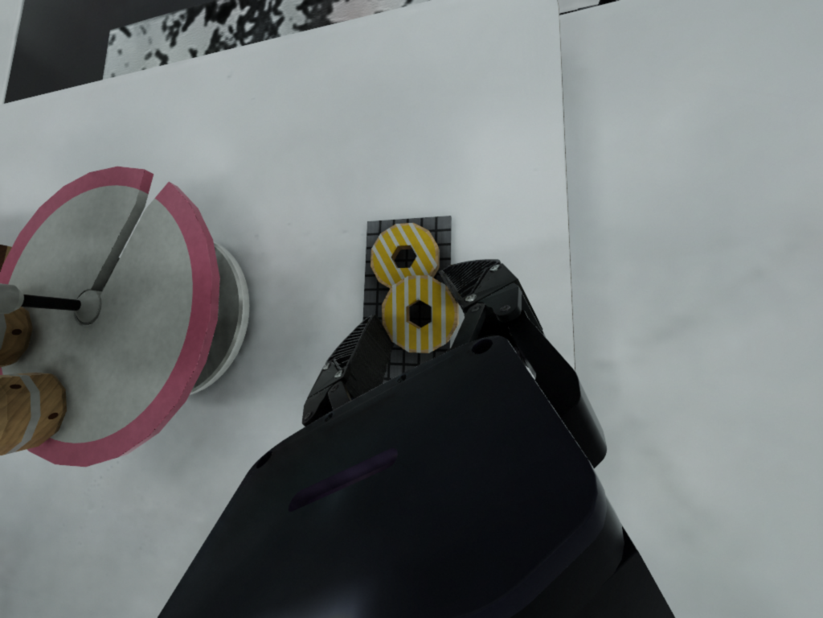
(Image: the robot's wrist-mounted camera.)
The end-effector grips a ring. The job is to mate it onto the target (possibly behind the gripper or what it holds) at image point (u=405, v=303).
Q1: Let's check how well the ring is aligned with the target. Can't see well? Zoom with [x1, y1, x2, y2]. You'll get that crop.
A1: [220, 110, 630, 520]
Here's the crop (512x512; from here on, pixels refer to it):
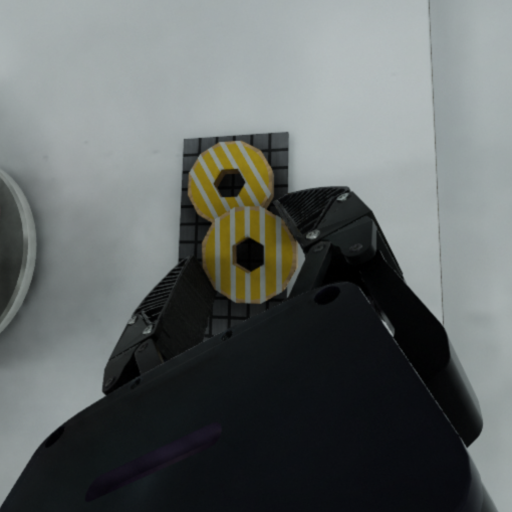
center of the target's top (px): (231,242)
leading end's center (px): (251,254)
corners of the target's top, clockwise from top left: (183,138), (288,131), (286,361), (173,353)
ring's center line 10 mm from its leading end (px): (247,255)
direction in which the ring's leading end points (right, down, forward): [0.24, -0.02, 0.97]
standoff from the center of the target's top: 15 mm
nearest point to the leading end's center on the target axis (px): (225,238)
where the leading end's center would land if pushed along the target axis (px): (255,256)
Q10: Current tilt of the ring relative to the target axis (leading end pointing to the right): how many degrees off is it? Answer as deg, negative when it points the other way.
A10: 2.4
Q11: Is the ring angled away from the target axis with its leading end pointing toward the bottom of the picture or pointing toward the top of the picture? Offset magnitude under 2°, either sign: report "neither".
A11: up
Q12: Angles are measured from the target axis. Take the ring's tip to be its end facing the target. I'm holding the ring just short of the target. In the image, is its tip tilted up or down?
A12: Up
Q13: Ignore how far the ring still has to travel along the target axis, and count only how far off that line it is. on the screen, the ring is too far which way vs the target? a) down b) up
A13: a
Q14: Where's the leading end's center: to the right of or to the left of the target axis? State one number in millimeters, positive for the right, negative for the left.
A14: 16
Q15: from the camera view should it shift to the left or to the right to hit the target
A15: to the left
